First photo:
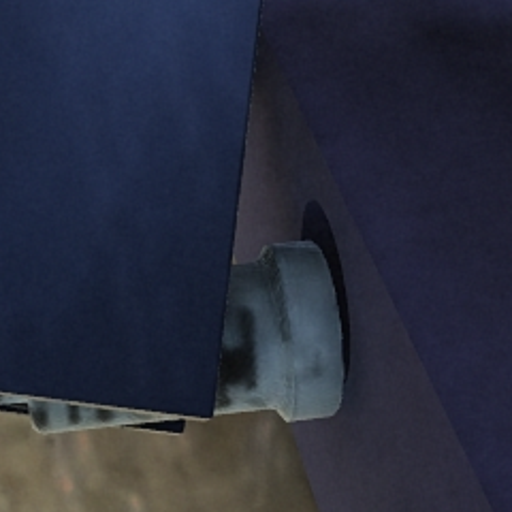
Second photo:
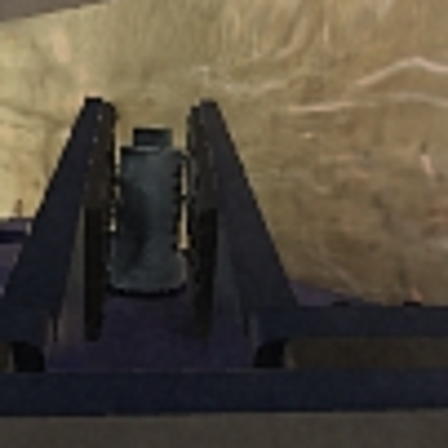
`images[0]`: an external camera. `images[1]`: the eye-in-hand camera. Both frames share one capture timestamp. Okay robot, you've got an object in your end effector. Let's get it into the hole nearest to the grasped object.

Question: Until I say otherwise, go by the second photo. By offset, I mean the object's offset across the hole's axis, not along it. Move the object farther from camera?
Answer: No

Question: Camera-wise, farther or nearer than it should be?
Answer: Farther

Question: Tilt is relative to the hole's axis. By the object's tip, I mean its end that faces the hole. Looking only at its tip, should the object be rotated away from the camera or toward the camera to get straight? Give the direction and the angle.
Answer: Toward the camera, 2°

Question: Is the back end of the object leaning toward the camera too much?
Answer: Yes

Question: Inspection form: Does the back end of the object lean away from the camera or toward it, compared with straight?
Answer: The back end leans 2° toward the camera.
